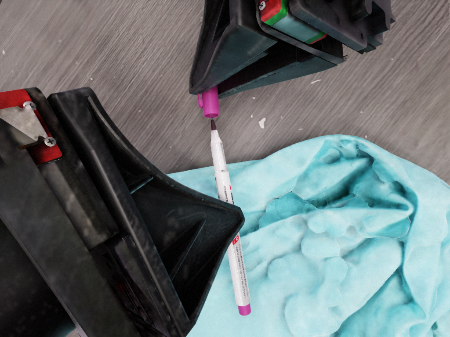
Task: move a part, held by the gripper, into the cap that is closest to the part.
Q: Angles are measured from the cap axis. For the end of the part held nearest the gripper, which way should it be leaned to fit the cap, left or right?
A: left
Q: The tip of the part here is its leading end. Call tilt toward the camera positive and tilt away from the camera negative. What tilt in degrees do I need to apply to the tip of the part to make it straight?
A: -6°
